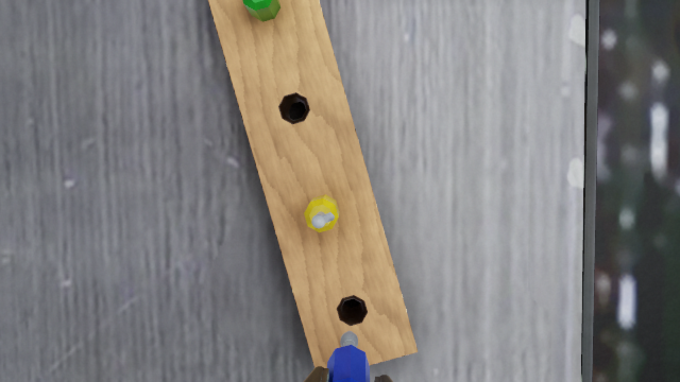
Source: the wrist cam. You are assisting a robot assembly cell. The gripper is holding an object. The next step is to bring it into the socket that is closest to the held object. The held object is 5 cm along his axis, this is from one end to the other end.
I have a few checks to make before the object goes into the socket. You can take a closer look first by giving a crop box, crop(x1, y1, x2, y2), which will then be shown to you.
crop(280, 242, 420, 382)
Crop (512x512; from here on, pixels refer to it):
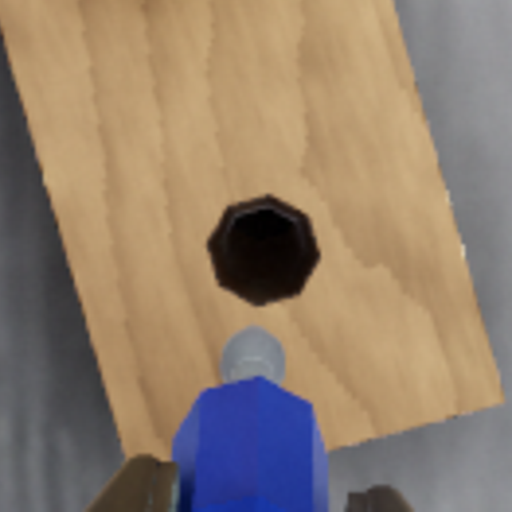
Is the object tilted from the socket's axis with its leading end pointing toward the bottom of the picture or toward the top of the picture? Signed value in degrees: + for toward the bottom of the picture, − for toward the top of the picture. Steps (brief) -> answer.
Leading end at [254, 334]
20 mm back along its center line: [249, 466]
If it were straight, that would be at [254, 423]
The difference has a component of 45.0 px toward the bottom of the picture
At about 15.88 px/mm, that's 45.0 / 15.88 = 2.8 mm
Its tail end leans asin(2.8 / 20) = 8° that way, so its leading end points toward the top of the picture
Final answer: -8
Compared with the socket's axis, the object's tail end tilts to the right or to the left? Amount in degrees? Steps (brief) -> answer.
Leading end at [254, 334]
20 mm back along its center line: [249, 466]
If it were straight, that would be at [254, 423]
The difference has a component of 4.6 px to the left
At about 16.28 px/mm, that's 4.6 / 16.28 = 0.3 mm
Its tail end leans asin(0.3 / 20) = 1° that way, so its leading end points to the right
Final answer: Left, 1 degree
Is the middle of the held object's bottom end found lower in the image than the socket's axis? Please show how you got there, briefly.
Leading end at [254, 334], socket at [263, 251]
Gap along the axis ≈ 33.1 mm
Pushed straight in, it lands at [253, 226]
Its miss has a component of 24.5 px toward the top of the picture
Scale that way ≈ 11.79 px/mm
Offset = 24.5 / 11.79 = 2.1 mm
Final answer: No
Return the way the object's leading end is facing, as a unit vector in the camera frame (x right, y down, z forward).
[0.03, -0.20, 0.98]
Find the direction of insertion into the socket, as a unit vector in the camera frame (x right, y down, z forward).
[0.01, -0.06, 1.00]
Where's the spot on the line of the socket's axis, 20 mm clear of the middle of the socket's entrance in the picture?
[264, 314]
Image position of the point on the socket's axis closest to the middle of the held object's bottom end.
[265, 363]
